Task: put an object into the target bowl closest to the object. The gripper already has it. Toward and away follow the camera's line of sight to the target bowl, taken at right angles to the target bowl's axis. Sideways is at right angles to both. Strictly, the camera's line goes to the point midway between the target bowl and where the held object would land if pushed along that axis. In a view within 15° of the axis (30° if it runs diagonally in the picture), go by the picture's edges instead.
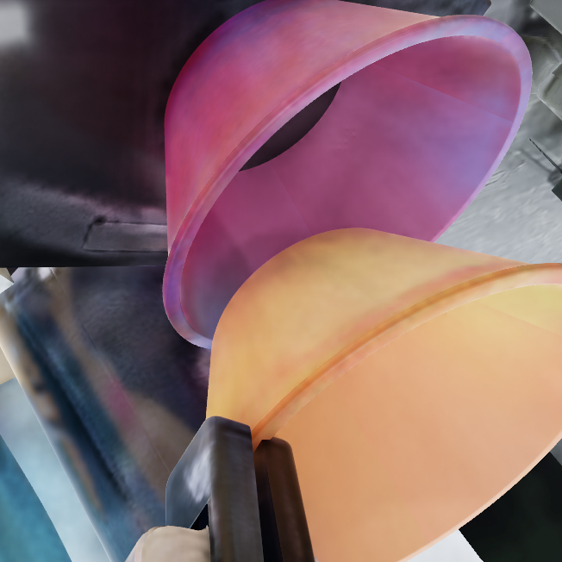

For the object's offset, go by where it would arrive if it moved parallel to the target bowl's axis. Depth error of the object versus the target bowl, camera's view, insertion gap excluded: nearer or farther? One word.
farther
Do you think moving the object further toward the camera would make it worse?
No
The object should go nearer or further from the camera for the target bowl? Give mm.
Nearer, 7.8 mm.
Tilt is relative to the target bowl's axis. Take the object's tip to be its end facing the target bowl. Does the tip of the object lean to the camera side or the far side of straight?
It leans to the far side, by 14.6°.
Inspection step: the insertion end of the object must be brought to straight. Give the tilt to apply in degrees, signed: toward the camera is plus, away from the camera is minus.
14.6°
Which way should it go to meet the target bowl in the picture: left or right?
Right
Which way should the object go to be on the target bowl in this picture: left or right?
right
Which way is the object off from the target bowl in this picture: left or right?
left
